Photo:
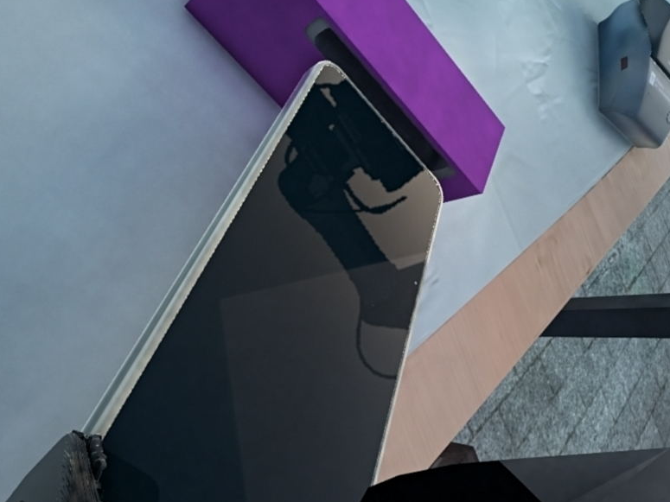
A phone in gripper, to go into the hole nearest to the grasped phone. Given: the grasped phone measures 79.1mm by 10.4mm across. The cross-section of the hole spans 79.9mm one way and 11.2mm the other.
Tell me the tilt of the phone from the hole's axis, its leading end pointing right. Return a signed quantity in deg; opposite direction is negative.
-4

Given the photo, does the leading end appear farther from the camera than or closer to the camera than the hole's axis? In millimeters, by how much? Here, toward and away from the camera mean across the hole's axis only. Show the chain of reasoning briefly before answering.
Leading end at [381, 129], hole at [382, 105]
Gap along the axis ≈ 10.1 mm
Pushed straight in, it lands at [389, 113]
Its miss has a component of 3.8 px farther from the camera
Scale that way ≈ 1.74 px/mm
Offset = 3.8 / 1.74 = 2.2 mm
=> farther, 2.2 mm

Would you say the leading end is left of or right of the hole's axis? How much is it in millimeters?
right, 4.1 mm

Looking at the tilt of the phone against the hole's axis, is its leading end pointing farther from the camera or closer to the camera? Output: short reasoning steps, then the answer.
If it were straight, the phone would be seen about 47° from end-on
It's seen about 40° from end-on
Its rear end leans 47 - 40 = 7° closer to the camera, so its leading end points farther from the camera
=> farther

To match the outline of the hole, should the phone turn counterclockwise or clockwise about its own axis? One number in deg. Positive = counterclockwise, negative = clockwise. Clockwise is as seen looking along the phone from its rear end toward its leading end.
0

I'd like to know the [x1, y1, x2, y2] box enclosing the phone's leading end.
[316, 58, 441, 190]

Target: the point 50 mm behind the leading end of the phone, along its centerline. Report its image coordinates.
[346, 215]

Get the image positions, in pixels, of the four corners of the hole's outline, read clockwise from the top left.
[310, 39], [329, 26], [449, 166], [428, 172]

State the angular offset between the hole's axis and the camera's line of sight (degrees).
45 degrees

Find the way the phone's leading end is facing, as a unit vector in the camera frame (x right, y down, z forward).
[0.36, -0.67, 0.65]

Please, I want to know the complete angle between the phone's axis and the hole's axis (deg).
9 degrees
